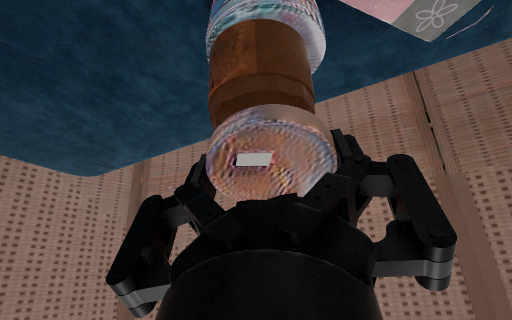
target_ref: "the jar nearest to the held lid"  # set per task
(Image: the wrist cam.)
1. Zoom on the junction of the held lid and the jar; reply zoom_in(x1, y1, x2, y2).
zoom_in(180, 10, 390, 220)
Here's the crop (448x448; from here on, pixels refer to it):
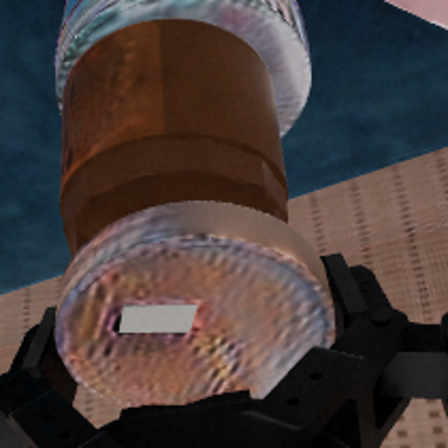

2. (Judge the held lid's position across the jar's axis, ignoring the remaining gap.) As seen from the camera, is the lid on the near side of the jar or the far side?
near

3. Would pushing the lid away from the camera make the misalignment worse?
No

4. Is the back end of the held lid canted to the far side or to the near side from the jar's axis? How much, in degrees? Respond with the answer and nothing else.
18° to the near side

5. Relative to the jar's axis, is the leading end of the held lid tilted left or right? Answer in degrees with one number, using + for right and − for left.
0

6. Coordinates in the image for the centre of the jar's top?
[175, 238]

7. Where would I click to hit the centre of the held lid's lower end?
[192, 308]

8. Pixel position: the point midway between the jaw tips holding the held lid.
[195, 298]

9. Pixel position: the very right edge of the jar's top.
[287, 231]

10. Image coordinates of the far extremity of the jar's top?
[179, 289]

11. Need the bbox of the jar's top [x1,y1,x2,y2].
[63, 169, 287, 288]

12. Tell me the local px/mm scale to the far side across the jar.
1.5

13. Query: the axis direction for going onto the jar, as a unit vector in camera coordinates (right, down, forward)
[-0.04, -0.91, 0.41]

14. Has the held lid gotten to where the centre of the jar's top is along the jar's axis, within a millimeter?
No

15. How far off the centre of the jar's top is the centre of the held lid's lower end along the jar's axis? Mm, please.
29.8 mm

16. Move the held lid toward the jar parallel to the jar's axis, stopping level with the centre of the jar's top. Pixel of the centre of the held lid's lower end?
[187, 228]
